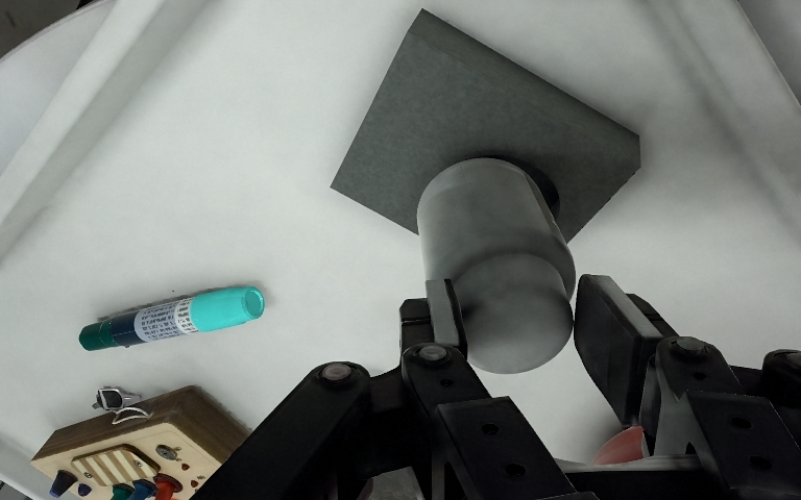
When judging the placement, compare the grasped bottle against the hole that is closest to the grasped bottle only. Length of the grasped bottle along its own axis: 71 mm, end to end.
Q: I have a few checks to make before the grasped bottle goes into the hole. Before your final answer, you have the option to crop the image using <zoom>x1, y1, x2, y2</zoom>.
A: <zoom>290, 10, 680, 400</zoom>
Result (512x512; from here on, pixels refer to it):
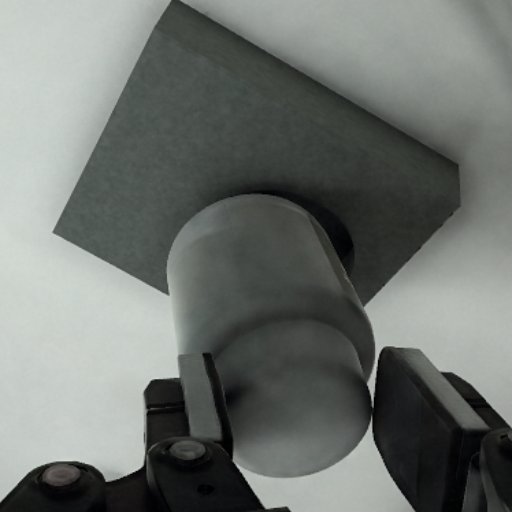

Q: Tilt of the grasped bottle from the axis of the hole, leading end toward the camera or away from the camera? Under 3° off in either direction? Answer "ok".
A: away

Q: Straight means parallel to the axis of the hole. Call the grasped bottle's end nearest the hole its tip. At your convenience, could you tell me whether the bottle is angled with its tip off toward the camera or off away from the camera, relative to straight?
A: Away

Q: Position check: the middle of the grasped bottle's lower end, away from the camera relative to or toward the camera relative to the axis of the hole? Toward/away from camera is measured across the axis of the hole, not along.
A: toward

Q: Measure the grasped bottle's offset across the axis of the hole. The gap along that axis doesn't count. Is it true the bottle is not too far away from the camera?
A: Yes

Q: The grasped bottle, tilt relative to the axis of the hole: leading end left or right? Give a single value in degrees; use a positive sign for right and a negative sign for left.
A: -15

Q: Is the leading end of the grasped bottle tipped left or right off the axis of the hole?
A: left

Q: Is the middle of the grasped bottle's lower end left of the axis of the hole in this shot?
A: yes
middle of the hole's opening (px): (272, 254)
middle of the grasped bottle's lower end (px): (247, 263)
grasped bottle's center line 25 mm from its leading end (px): (261, 307)
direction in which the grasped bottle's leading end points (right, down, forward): [-0.03, -0.49, 0.87]
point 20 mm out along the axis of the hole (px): (261, 298)
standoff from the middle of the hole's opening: 10.3 mm
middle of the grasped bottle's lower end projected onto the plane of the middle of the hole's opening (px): (253, 241)
